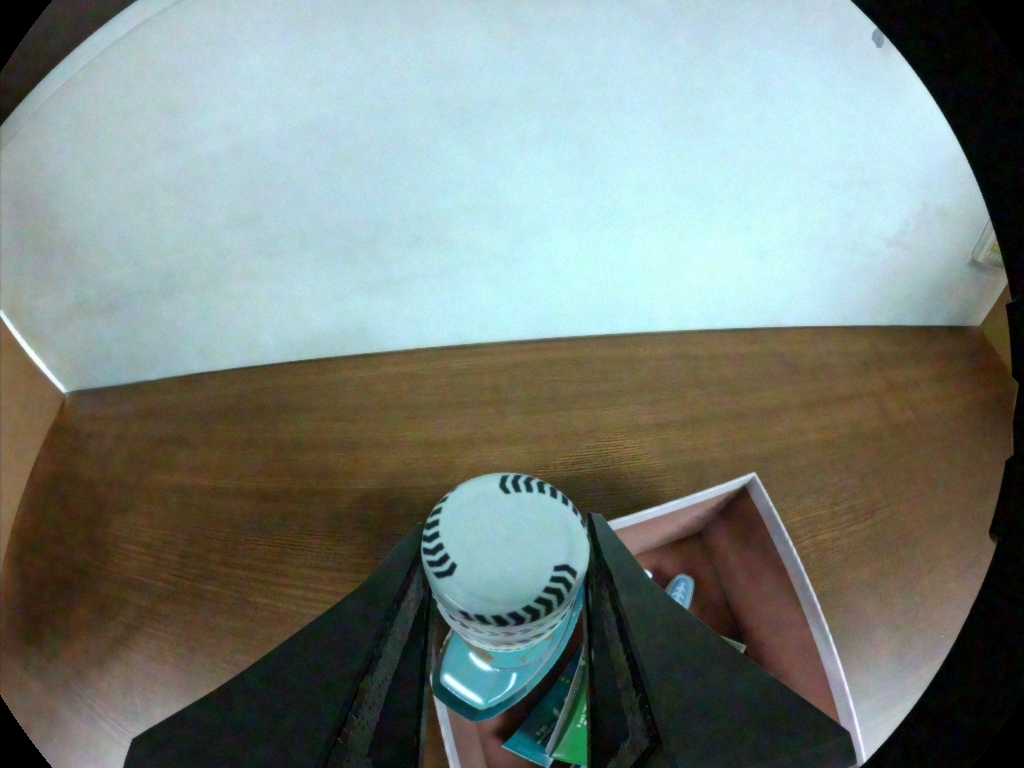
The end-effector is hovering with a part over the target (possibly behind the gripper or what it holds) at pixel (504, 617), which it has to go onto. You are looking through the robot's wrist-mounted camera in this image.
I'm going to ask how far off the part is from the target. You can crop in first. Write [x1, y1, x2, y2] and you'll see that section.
[390, 470, 610, 690]
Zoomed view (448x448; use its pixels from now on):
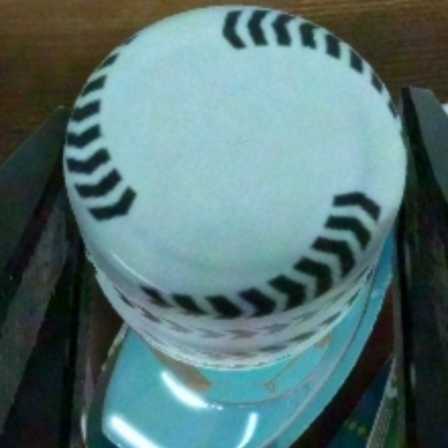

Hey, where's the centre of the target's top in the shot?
(233, 300)

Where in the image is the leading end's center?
(231, 245)

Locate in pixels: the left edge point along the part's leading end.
(100, 239)

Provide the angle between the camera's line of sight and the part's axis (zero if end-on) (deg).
15.6°

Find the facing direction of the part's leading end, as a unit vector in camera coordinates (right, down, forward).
[-0.03, 0.70, 0.72]

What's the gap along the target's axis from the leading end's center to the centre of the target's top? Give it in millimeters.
Can't tell exactly from nearly end-on: about 4 to 16 mm. A side view would settle it.

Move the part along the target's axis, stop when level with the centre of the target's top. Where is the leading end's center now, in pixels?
(234, 252)

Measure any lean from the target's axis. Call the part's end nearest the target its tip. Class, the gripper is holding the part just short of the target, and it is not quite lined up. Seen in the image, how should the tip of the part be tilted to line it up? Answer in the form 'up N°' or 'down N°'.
up 5.6°

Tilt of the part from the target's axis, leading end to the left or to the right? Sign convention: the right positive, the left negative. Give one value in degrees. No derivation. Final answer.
-4.0

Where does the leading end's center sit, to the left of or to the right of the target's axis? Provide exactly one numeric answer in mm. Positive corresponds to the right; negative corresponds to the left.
0.1

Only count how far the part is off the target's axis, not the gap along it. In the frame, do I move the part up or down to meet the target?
down

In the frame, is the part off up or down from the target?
up

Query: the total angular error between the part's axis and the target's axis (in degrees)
6.9°
